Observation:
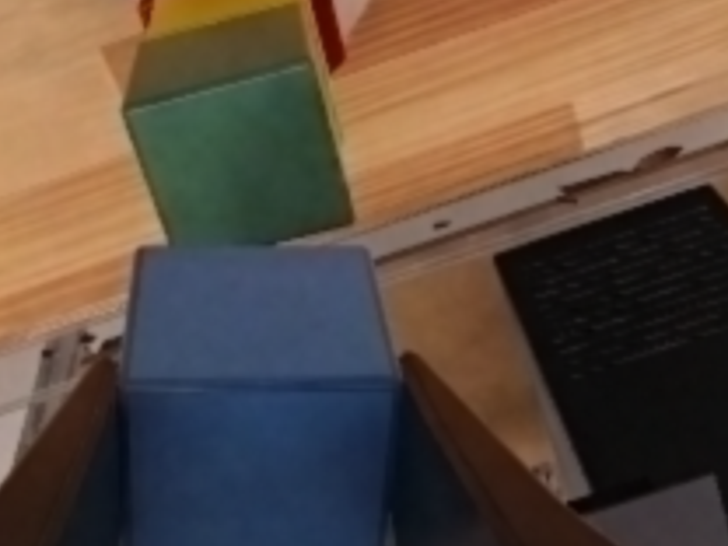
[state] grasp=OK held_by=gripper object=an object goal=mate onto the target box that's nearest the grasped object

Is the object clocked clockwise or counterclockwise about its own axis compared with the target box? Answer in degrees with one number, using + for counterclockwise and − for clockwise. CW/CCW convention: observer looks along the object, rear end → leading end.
-16

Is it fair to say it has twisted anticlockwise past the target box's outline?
No

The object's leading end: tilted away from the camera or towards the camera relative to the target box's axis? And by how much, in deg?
1° towards

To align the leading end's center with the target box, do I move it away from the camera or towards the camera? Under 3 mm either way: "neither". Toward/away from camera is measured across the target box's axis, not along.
Towards

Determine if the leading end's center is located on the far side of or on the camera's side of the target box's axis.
Far side

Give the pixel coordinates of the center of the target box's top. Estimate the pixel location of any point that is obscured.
(240, 169)

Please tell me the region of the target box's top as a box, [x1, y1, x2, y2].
[117, 59, 355, 270]

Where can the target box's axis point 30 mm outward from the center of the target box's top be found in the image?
(242, 273)

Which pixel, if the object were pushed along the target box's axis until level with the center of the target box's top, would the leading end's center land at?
(248, 225)
